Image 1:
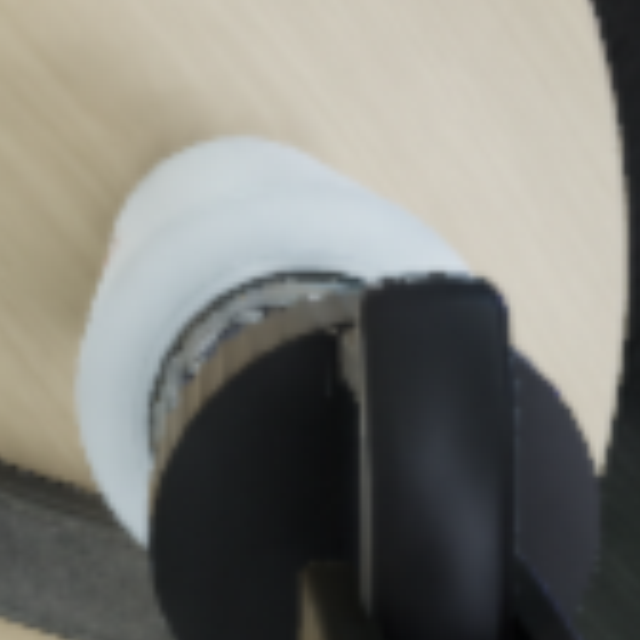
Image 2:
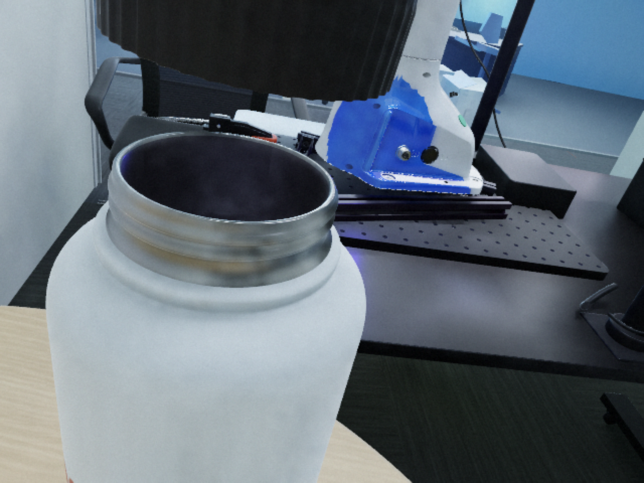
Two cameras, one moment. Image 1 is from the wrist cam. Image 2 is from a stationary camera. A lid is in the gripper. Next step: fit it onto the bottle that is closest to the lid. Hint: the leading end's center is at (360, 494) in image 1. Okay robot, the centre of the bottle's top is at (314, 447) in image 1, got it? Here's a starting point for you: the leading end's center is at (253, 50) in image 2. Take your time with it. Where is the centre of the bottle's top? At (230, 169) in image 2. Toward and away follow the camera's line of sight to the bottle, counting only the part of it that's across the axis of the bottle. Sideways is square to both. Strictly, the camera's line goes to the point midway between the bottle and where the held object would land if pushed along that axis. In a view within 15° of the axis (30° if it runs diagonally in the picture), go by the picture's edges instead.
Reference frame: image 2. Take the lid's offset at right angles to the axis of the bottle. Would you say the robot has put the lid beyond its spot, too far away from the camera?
Yes
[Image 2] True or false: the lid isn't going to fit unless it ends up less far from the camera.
True
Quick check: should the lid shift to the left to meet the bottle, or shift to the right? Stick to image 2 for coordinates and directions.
It should shift to the left.
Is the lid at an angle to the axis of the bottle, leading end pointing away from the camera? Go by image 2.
Yes
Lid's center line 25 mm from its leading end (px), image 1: (386, 555)
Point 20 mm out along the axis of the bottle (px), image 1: (328, 480)
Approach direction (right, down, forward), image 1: [0.05, -0.30, 0.95]
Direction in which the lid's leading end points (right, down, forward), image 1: [0.04, -0.34, 0.94]
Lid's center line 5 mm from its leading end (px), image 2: (256, 28)
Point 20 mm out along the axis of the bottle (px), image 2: (238, 93)
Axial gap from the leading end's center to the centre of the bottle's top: 29.8 mm
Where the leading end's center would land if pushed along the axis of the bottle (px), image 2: (240, 165)
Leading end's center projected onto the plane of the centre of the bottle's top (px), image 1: (337, 443)
